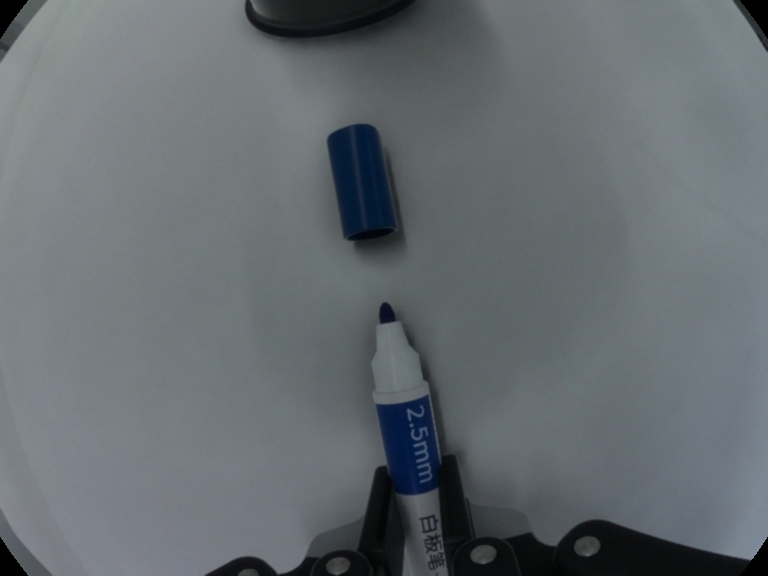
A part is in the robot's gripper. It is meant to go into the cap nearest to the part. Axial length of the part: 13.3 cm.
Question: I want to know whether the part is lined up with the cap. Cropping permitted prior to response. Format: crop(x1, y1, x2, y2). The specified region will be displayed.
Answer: crop(220, 190, 440, 410)
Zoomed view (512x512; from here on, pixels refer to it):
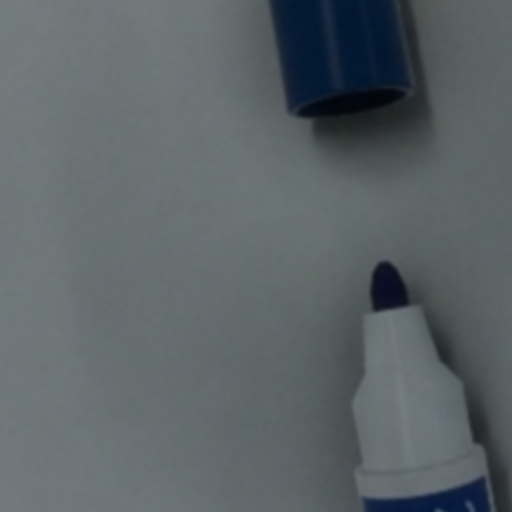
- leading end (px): (382, 261)
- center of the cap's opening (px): (351, 103)
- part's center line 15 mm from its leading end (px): (405, 384)
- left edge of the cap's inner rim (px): (296, 113)
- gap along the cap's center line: 19.8 mm
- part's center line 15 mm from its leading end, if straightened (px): (404, 382)
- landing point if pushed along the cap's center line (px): (353, 100)
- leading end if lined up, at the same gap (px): (380, 261)

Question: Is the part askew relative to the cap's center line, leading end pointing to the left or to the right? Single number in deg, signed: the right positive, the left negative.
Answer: 0

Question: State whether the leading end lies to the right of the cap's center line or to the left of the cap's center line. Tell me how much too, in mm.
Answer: 0.3 mm right

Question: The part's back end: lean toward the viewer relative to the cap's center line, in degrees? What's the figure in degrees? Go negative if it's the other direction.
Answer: 7

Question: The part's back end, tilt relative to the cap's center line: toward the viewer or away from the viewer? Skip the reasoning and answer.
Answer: toward
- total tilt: 7 deg
